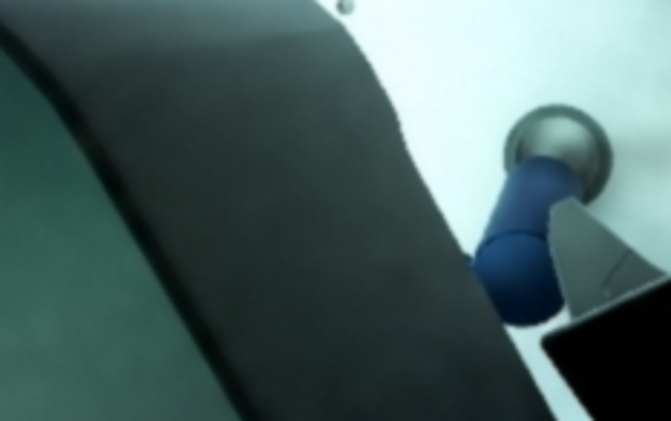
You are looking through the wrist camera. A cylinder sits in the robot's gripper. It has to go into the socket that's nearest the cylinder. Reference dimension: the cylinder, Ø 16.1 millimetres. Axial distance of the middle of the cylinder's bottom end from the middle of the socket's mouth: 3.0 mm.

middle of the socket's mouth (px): [557, 159]
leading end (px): [542, 194]
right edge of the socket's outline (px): [600, 160]
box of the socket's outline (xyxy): [515, 117, 599, 200]
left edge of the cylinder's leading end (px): [502, 192]
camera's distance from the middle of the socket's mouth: 20.6 cm
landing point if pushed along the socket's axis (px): [544, 190]
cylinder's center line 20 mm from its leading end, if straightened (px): [527, 220]
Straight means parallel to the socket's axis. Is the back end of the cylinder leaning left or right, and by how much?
Right, 3.7°
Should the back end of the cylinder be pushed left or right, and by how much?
Left, 3.7°
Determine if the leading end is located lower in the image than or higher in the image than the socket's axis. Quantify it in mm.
6.6 mm lower
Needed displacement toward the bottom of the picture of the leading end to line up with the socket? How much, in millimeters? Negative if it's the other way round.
-6.6
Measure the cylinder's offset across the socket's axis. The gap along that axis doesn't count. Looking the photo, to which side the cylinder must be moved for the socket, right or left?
Right
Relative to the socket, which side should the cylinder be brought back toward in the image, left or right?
Right
